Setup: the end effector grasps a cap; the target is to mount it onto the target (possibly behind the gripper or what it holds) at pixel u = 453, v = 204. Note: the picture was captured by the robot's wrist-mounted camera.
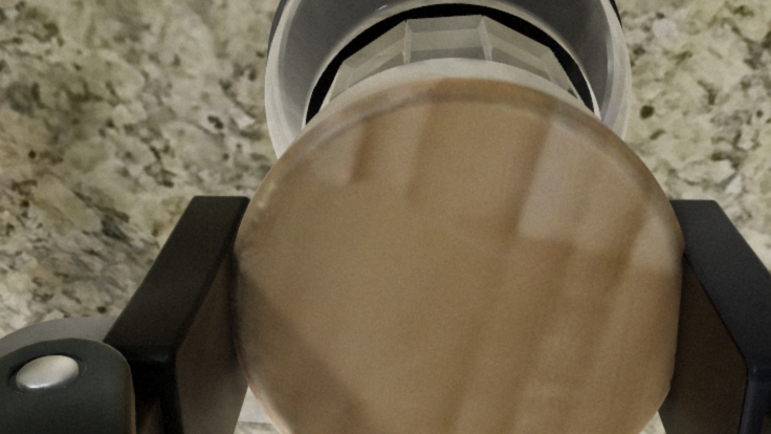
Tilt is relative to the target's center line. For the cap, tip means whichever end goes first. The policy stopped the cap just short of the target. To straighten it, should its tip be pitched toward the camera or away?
Its tip should be pitched toward the camera.

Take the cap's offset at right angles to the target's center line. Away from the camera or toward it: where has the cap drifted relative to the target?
Away from it

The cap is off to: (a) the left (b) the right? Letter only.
a

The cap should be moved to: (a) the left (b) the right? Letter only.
b

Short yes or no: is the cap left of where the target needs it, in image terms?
Yes
